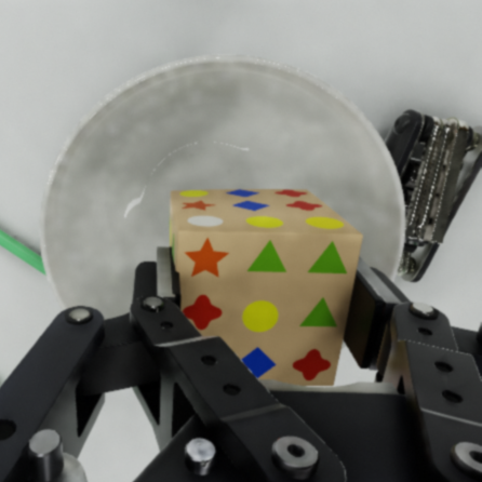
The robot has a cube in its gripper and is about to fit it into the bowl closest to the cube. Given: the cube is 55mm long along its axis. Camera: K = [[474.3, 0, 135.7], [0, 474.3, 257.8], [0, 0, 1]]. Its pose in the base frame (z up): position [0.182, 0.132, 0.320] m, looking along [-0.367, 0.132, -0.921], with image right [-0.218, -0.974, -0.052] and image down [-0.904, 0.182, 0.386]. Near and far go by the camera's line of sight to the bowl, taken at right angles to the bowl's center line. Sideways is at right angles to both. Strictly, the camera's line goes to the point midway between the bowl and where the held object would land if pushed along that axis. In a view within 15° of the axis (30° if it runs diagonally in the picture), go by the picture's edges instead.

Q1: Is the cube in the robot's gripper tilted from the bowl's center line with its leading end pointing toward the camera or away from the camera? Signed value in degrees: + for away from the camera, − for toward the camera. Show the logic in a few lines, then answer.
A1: Leading end at (234, 251)
50 mm back along its center line: (257, 307)
If it were straight, that would be at (255, 310)
The difference has a component of 2.3 px toward the camera
At about 2.74 px/mm, that's 2.3 / 2.74 = 0.8 mm
Its rear end leans asin(0.8 / 50) = 1° that way, so its leading end points away from the camera
Answer: 1
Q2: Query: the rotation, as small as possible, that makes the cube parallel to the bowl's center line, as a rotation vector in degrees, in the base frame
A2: [-1, -1, 0]
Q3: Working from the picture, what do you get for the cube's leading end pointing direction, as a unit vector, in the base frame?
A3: [-0.02, 0.01, -1.00]
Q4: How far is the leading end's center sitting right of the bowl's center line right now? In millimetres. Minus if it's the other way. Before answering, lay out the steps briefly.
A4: Leading end at (234, 251), bowl at (217, 248)
Gap along the axis ≈ 4.4 mm
Pushed straight in, it lands at (232, 247)
Its miss has a component of 14.9 px right
Scale that way ≈ 2.39 px/mm
Offset = 14.9 / 2.39 = 6.2 mm
Answer: 6.2
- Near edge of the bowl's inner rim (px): (159, 74)
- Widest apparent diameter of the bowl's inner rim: 351 px
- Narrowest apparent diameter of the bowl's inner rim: 321 px
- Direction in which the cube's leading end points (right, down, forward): [0.05, -0.37, 0.93]
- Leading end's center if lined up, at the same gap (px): (218, 252)
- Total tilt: 1°
